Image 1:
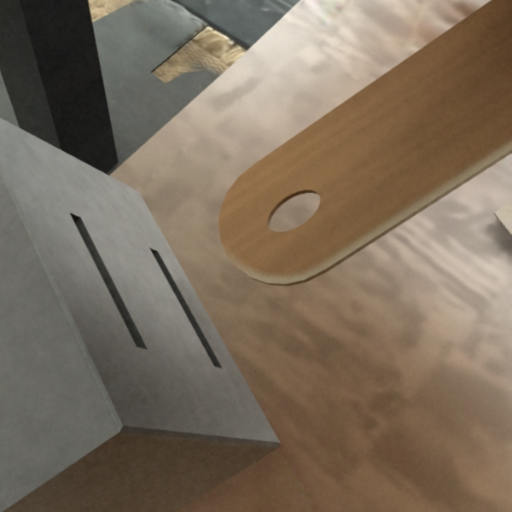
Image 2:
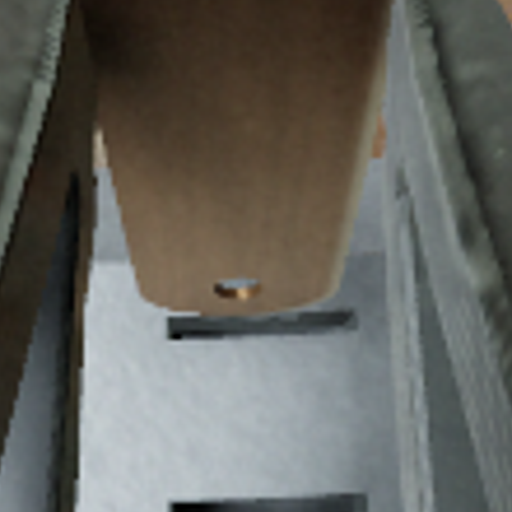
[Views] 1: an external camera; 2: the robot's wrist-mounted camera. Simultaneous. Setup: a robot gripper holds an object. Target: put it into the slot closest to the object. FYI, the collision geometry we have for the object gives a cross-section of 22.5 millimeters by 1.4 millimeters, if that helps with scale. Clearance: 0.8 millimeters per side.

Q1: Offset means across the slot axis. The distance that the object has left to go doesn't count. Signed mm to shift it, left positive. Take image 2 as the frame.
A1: -2.9 mm
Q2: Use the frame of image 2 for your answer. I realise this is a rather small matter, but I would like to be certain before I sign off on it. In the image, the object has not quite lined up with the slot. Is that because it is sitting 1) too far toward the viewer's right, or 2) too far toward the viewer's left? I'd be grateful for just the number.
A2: 2
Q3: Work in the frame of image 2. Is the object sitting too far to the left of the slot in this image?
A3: Yes
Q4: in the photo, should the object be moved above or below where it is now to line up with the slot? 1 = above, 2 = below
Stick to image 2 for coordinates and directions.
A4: 2
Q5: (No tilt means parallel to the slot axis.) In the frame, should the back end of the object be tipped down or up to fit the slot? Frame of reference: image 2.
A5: down
